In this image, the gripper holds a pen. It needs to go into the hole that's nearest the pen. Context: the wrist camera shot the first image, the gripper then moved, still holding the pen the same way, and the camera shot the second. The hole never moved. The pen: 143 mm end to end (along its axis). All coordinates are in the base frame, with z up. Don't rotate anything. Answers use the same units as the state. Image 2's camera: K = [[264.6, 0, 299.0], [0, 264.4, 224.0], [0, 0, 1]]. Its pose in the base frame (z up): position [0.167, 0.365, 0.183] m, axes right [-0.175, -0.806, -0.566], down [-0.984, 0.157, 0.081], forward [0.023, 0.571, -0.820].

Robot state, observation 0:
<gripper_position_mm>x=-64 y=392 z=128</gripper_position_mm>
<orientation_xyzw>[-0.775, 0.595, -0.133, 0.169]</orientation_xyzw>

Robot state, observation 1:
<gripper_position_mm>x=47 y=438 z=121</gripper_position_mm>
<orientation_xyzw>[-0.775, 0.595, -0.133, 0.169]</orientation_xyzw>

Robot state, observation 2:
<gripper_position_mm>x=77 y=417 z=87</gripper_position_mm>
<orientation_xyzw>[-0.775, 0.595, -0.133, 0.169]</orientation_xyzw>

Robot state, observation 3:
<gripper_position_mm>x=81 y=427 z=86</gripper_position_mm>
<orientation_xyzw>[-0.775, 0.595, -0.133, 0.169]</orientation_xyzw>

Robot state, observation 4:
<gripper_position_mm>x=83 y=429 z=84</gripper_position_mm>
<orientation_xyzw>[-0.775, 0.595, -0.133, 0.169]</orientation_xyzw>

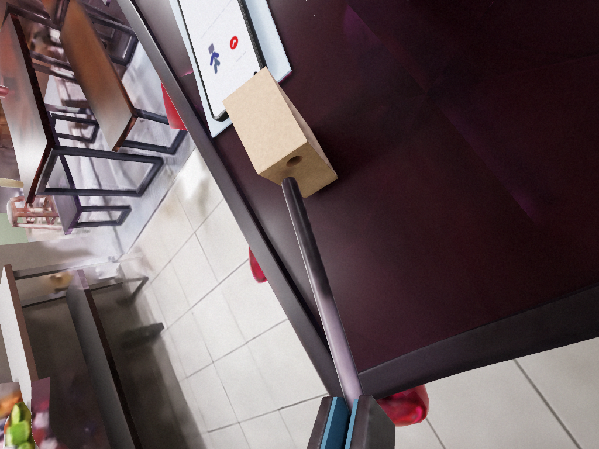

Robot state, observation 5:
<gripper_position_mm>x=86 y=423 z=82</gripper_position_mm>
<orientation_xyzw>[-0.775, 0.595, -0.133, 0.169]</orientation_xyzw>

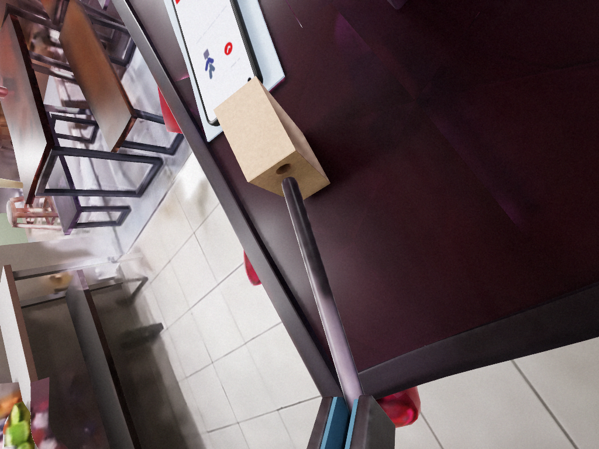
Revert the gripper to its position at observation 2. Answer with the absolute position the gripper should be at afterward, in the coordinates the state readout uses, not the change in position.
x=77 y=417 z=87

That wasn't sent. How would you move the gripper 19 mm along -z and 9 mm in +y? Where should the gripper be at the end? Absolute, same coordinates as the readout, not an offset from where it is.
x=86 y=432 z=63
